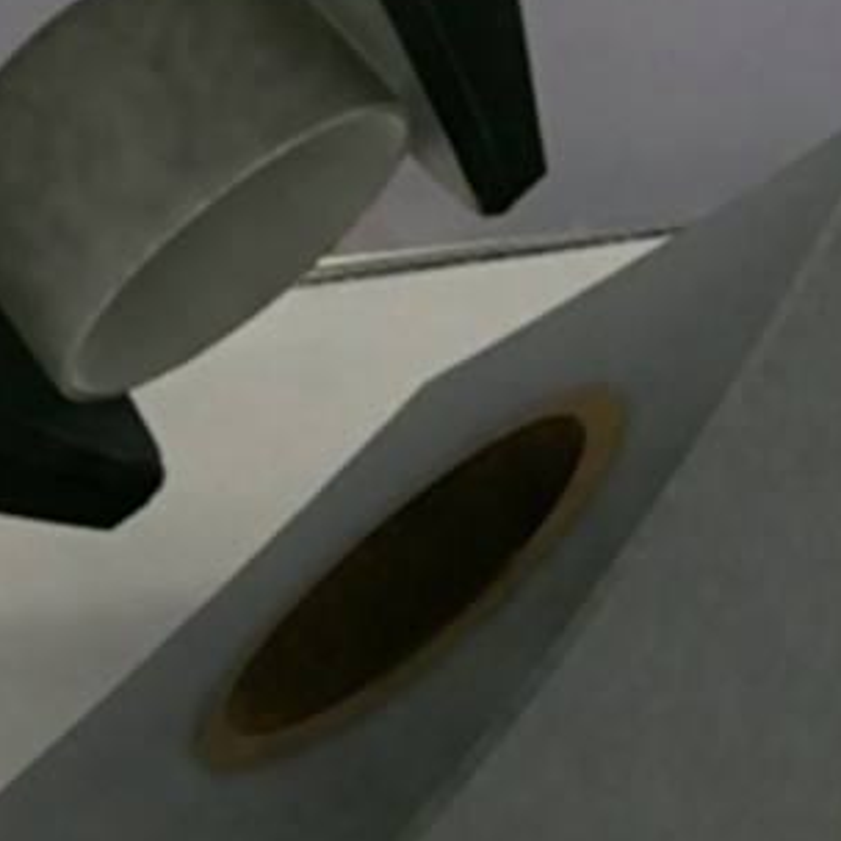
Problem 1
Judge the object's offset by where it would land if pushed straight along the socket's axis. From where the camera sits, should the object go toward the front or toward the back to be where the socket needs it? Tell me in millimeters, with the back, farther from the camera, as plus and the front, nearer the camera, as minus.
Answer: +4 mm
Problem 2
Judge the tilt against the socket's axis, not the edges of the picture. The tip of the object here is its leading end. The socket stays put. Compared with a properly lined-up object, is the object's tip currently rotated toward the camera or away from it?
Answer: The tip is rotated 12° toward the camera.
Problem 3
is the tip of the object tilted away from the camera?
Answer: no
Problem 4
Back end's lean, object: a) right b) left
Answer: a
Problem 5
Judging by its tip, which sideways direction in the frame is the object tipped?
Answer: Left
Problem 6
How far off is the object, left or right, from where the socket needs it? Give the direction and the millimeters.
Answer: 6 mm right
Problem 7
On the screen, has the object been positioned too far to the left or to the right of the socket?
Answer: It has been positioned too far to the right.
